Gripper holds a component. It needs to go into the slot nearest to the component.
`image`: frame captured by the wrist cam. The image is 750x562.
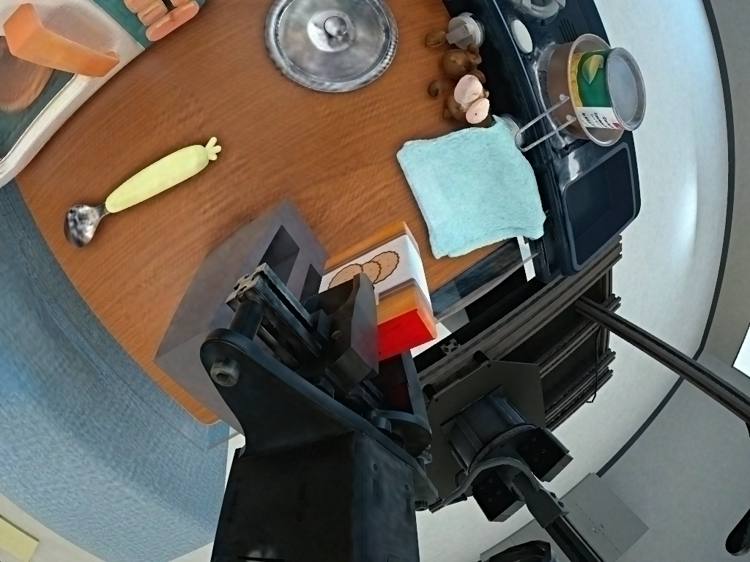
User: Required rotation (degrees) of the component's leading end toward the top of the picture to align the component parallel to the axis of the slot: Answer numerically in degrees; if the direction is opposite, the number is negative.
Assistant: 0
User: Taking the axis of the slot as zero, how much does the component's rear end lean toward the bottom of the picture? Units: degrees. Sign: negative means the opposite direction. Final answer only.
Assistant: 0
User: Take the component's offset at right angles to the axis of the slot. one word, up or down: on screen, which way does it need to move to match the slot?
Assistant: up
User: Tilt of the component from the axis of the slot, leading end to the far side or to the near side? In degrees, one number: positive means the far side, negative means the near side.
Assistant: 2
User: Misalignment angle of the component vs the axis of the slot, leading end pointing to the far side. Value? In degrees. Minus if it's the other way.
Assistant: 2
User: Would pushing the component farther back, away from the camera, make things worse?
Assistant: No
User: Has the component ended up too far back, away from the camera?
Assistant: No
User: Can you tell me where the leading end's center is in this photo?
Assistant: (326, 311)
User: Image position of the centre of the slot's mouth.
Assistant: (310, 311)
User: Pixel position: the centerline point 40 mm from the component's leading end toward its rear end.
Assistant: (402, 275)
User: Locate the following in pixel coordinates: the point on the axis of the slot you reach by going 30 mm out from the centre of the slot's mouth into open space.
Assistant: (362, 286)
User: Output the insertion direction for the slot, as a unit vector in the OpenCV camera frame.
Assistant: [-0.87, 0.43, 0.24]
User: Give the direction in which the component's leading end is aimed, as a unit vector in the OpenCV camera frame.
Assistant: [-0.87, 0.41, 0.28]
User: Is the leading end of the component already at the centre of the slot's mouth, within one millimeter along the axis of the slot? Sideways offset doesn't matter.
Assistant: no
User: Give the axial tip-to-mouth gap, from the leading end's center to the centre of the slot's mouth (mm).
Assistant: 10 mm
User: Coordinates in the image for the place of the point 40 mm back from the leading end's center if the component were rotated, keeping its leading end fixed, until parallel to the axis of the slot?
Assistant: (402, 275)
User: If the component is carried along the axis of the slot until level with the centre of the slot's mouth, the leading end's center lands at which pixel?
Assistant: (309, 319)
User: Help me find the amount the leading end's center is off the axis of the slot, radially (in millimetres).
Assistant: 6 mm
